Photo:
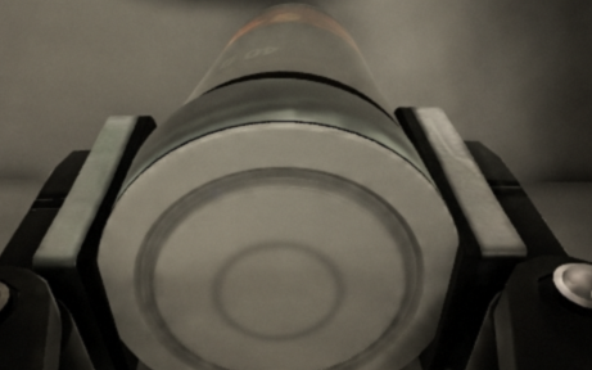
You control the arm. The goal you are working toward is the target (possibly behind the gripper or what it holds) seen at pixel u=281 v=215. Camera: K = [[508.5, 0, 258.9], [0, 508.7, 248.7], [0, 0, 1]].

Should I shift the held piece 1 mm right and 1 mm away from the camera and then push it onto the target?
No. Tilt the held piece's tail end 4 degrees left and 5 degrees toward the camera, pivoting on its leading end. Then make that move, and push it straight on.
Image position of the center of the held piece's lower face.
(275, 231)
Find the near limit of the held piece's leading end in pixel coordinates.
(288, 78)
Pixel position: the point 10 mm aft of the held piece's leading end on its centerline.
(277, 279)
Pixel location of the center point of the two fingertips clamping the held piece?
(274, 158)
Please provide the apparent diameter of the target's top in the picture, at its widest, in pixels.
280
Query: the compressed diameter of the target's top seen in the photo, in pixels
253
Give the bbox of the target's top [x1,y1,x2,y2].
[146, 70, 424, 324]
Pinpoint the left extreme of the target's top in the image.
(143, 204)
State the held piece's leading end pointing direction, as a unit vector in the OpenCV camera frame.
[0.00, -0.59, 0.80]
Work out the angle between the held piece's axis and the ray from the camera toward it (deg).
34
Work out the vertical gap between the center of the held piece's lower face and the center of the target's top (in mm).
7
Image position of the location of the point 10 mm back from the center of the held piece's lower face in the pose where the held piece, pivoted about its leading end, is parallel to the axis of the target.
(271, 272)
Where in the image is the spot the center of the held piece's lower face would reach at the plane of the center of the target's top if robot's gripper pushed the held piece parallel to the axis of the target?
(277, 208)
